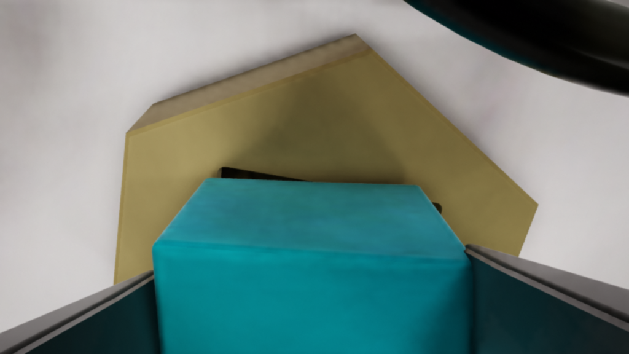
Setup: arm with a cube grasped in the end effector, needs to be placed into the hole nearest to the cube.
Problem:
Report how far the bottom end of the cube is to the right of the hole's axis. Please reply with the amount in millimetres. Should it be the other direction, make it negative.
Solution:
-0.8

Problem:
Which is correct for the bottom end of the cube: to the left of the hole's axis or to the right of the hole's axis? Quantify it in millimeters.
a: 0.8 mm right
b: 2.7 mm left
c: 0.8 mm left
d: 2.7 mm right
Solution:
c

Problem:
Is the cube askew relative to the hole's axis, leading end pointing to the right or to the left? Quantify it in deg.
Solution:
0°

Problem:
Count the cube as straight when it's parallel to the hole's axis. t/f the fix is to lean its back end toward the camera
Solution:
false

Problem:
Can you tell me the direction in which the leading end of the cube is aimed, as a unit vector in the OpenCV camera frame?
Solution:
[-0.04, -0.25, 0.97]

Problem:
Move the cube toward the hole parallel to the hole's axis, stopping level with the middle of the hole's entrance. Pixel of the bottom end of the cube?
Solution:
[312, 258]

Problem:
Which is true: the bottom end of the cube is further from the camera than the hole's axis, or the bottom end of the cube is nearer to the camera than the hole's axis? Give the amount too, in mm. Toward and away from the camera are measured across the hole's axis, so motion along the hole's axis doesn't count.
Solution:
Nearer, 4.6 mm

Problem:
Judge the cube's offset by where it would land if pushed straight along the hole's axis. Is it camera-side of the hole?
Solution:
Yes.

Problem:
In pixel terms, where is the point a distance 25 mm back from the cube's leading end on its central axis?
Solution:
[319, 333]

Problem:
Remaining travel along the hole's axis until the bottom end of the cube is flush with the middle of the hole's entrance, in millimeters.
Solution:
4.8 mm

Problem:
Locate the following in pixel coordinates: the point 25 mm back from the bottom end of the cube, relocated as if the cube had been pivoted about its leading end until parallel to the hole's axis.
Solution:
[321, 349]

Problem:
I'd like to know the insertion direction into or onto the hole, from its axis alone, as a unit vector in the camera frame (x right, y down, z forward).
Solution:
[-0.06, -0.37, 0.93]

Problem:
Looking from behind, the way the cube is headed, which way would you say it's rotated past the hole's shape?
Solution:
Counterclockwise.

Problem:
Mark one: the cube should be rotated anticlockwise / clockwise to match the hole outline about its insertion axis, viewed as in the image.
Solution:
clockwise

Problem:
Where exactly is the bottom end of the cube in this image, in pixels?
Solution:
[313, 270]

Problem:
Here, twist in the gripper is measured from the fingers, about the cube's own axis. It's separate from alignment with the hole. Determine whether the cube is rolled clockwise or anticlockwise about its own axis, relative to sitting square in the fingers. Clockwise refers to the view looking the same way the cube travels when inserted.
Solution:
Clockwise

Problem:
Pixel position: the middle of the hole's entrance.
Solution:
[317, 276]

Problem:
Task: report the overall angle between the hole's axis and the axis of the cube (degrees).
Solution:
7°
